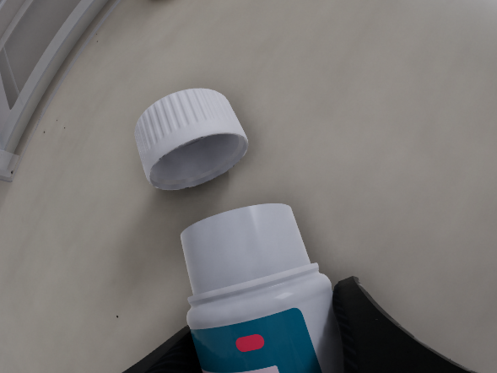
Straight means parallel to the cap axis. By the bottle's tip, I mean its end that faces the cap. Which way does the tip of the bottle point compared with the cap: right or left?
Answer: Right
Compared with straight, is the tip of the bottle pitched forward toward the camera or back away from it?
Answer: The tip is pitched back away from the camera.
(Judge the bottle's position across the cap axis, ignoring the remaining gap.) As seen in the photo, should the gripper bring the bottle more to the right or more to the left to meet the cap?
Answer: It should bring it more to the left.
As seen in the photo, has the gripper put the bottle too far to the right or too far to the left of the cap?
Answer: It has put it too far to the right.
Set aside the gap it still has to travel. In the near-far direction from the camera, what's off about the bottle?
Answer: It's too near the camera.
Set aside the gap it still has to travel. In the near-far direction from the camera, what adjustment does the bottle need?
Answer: Move it farther from the camera.
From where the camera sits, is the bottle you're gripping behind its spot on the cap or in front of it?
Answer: In front
